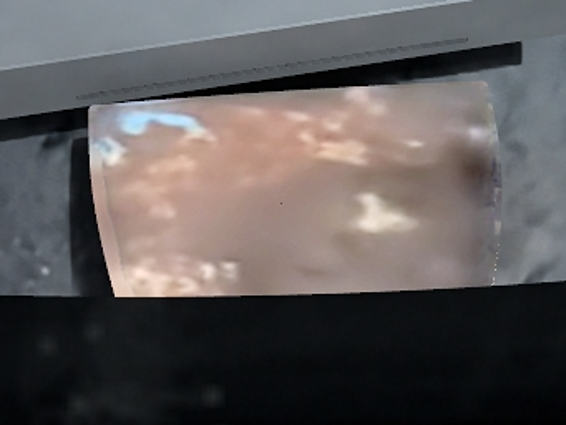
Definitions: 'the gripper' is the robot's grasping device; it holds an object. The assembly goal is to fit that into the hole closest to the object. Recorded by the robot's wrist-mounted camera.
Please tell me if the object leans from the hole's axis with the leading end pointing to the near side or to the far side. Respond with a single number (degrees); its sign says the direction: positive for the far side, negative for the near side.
14.0
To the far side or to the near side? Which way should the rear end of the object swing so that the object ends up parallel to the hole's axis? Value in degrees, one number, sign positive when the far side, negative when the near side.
14.0
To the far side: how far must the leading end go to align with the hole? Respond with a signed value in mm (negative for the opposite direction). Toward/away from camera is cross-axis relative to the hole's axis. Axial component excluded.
0.7
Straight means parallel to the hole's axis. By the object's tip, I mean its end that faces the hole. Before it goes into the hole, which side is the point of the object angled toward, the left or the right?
It's angled toward the right.
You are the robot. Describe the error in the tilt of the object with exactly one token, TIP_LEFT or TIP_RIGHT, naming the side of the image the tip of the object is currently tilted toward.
TIP_RIGHT
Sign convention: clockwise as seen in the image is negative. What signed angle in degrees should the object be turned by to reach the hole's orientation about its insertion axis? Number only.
4.5
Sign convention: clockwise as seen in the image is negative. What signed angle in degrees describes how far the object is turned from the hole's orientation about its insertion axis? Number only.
-4.5
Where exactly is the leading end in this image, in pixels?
[291, 91]
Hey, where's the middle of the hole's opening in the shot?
[274, 68]
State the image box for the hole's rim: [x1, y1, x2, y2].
[76, 41, 468, 97]
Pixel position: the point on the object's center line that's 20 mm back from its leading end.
[295, 164]
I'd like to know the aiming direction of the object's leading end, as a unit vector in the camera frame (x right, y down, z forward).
[-0.11, -0.79, 0.60]
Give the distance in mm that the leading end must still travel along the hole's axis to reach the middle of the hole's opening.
6.4 mm
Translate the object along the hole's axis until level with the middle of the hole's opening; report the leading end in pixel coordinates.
[287, 64]
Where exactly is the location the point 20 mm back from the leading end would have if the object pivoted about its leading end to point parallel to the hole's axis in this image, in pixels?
[304, 180]
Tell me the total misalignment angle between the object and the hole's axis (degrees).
14.4°
